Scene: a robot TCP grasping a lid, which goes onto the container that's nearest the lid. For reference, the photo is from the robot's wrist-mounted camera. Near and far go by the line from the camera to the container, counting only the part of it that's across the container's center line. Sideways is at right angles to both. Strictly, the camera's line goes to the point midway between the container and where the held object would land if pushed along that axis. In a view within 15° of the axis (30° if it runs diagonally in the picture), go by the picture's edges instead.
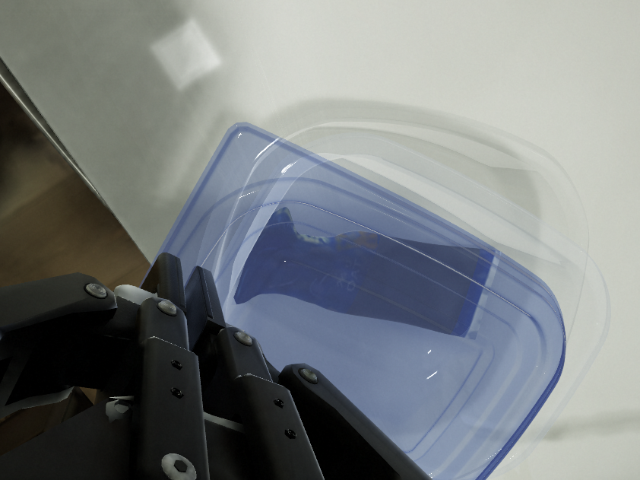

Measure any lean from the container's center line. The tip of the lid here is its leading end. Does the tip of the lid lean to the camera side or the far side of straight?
It leans to the camera side, by 7°.
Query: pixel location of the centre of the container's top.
[414, 324]
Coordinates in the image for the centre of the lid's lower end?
[350, 359]
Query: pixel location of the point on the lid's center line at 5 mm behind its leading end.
[354, 368]
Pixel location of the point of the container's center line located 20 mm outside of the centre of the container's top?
[435, 348]
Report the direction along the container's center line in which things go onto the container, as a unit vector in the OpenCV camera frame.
[-0.09, -0.20, 0.98]
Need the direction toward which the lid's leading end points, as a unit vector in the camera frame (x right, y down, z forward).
[-0.13, -0.31, 0.94]
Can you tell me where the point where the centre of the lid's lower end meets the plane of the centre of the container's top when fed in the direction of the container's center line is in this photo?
[343, 346]
